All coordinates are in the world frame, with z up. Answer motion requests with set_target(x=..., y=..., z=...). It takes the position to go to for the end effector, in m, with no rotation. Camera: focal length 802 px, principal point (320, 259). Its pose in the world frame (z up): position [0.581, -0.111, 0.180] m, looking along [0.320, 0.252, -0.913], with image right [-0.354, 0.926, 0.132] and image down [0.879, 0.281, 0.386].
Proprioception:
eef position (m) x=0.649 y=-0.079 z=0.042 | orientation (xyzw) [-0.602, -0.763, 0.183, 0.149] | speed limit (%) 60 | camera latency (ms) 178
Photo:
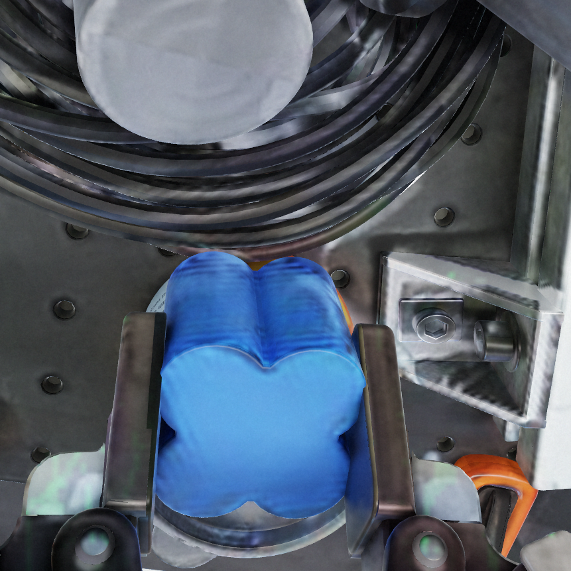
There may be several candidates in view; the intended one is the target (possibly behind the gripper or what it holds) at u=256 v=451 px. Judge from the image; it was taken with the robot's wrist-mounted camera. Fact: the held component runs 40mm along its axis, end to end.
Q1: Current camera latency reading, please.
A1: 178 ms
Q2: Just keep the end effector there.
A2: set_target(x=0.649, y=-0.079, z=0.042)
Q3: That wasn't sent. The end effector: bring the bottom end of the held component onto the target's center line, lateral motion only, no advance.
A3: set_target(x=0.680, y=-0.066, z=0.042)
